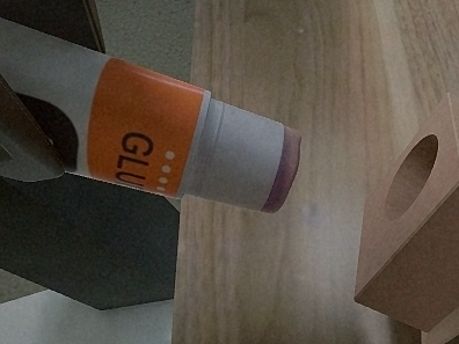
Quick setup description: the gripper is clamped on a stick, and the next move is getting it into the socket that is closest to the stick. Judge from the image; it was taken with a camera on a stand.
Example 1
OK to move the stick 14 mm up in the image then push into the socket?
No. Tilt the stick's rear end 9.3 degrees up in the image and 10.1 degrees away from the camera, pivoting on its leading end. Then make that move, and slide it straight in.
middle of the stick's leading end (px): (288, 173)
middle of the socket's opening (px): (409, 177)
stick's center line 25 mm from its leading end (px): (192, 144)
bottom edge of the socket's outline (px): (387, 220)
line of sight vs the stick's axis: 76.3 degrees
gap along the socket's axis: 31 mm
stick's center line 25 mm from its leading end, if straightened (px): (199, 128)
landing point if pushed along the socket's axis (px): (385, 221)
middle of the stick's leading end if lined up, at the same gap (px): (313, 125)
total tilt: 13.7 degrees
